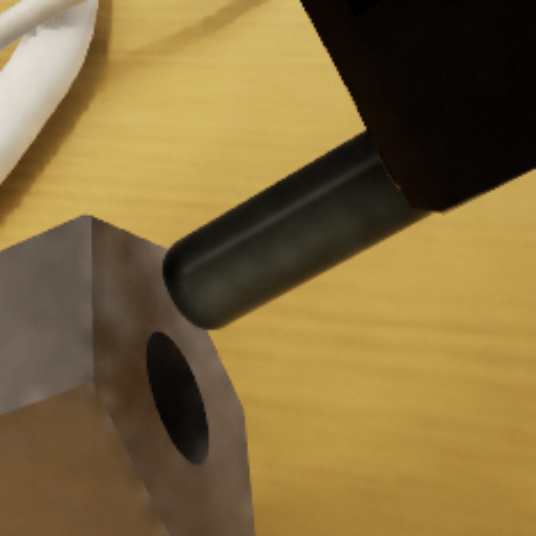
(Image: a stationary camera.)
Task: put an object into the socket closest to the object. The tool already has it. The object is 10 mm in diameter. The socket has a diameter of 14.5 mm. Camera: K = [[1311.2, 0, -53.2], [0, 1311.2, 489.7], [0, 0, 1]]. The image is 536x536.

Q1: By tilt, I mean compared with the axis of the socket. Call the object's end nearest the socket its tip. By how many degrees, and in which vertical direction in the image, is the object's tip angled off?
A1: 9° down
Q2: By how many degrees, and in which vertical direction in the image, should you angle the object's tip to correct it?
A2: 9° up
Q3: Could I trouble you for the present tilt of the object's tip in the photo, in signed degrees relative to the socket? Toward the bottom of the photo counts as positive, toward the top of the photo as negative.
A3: +9°
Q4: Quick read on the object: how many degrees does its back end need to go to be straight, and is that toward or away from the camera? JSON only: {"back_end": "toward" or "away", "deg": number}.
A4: {"back_end": "toward", "deg": 4}
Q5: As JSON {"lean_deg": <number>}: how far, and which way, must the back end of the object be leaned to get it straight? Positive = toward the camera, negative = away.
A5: {"lean_deg": 4}
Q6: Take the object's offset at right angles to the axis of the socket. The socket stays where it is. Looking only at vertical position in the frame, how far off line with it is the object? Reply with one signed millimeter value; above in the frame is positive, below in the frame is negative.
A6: +9.7 mm
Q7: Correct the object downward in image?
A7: Yes
